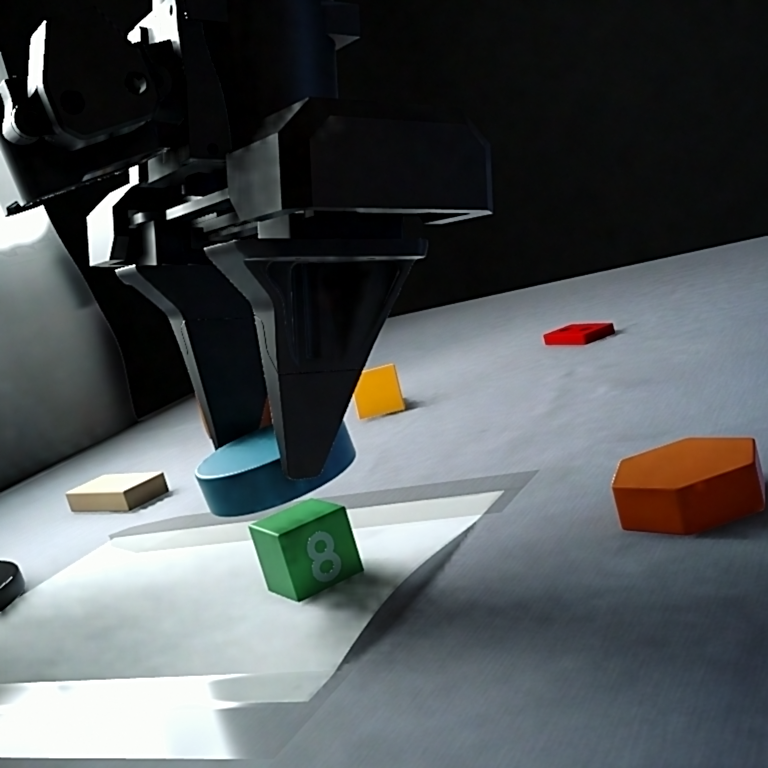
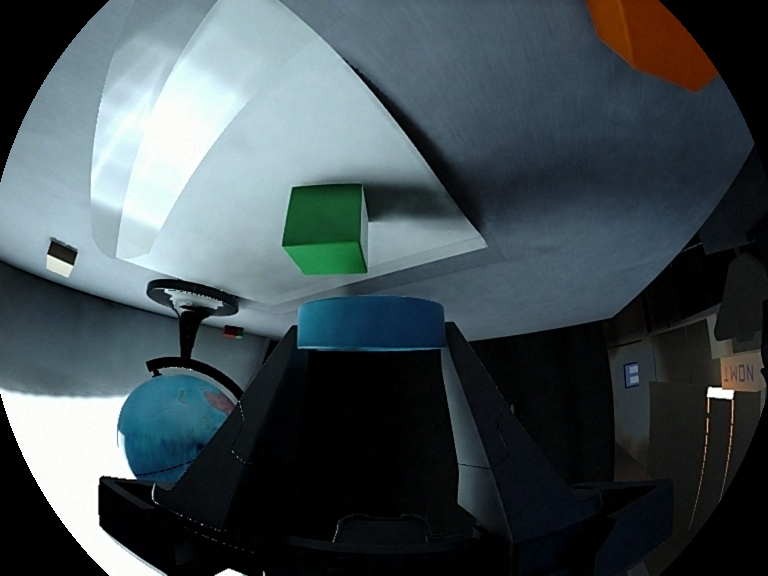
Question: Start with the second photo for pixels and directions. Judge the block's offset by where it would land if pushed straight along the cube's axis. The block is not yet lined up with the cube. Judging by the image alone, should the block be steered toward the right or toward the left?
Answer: Toward the left
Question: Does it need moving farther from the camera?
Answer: No.
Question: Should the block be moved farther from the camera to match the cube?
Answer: No
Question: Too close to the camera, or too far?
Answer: Too far.
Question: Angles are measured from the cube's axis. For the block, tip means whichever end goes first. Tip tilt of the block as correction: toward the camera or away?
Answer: As correction, the tip should be tilted 5° away from the camera.
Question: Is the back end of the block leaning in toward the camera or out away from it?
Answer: away
